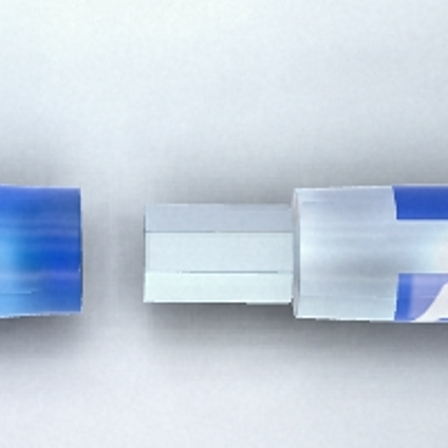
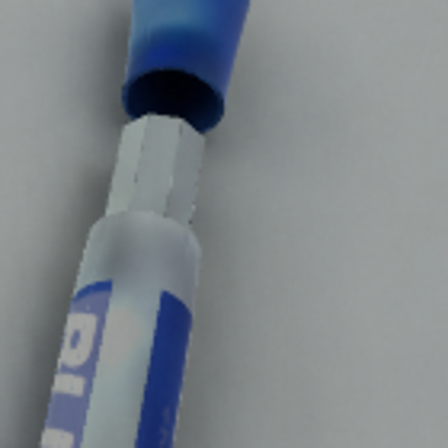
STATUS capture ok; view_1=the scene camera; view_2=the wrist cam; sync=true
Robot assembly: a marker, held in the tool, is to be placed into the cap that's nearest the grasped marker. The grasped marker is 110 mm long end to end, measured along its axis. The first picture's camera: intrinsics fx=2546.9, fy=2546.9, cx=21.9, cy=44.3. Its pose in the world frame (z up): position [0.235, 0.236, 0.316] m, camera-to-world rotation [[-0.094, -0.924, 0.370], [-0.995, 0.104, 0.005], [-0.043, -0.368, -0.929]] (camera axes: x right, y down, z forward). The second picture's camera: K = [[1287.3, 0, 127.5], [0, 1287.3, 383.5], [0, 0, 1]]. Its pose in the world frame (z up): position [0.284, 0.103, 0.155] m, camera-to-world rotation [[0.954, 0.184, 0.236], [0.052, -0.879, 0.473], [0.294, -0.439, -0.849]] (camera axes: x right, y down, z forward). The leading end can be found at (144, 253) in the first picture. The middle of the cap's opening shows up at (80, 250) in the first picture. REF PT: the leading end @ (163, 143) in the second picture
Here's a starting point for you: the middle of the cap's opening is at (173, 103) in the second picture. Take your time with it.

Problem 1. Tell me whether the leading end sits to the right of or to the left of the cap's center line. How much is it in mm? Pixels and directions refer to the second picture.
0 mm
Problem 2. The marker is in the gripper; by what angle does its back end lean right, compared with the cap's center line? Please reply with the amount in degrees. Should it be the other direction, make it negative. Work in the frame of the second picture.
-0.5
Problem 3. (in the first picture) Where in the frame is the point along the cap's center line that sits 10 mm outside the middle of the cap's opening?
(161, 249)
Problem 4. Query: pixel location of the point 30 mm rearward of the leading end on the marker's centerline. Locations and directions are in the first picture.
(385, 253)
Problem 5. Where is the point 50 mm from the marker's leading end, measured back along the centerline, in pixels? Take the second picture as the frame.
(107, 439)
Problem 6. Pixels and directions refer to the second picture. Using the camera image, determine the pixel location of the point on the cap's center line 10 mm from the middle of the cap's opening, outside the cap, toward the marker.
(164, 154)
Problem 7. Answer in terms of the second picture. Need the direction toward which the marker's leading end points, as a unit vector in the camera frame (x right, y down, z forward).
[0.16, -0.86, 0.49]
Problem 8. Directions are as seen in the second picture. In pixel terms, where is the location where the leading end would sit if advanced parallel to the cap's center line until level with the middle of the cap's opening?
(170, 103)
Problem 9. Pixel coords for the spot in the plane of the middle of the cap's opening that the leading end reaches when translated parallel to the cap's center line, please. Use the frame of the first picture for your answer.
(81, 253)
